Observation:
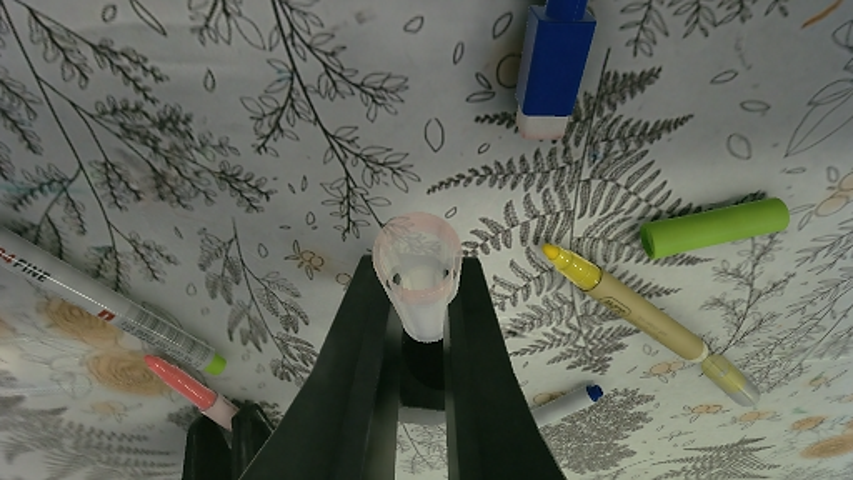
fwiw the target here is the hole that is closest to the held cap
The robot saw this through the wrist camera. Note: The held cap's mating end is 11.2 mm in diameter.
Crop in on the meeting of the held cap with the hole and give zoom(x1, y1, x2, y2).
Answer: zoom(300, 210, 540, 450)
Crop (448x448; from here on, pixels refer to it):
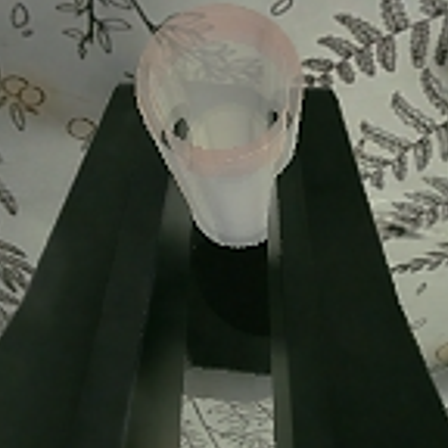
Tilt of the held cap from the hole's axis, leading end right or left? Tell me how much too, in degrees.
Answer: right, 12.0 degrees
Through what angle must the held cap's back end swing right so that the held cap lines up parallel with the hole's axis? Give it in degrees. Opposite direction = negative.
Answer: 12.0
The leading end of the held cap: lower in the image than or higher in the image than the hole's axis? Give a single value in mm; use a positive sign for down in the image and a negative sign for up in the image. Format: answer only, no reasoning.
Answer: -6.5
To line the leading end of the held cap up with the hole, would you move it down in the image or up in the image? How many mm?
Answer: down, 6.5 mm
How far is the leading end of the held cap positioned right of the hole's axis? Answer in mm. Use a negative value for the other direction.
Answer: -3.4
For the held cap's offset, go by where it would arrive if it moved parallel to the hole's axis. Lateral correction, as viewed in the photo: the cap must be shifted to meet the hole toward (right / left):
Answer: Right
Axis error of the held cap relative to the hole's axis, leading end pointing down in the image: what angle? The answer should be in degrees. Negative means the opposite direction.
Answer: -4.7
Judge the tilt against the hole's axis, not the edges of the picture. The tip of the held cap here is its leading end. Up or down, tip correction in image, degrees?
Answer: Down 4.7°
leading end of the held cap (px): x=238, y=198
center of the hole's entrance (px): x=266, y=259
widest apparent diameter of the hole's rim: 151 px
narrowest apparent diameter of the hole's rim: 141 px
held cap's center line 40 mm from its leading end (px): x=220, y=84
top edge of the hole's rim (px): x=265, y=188
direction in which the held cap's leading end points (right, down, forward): [0.03, 0.35, 0.94]
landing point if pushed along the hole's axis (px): x=236, y=201
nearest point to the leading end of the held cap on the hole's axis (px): x=269, y=256
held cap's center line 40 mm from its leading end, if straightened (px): x=339, y=44
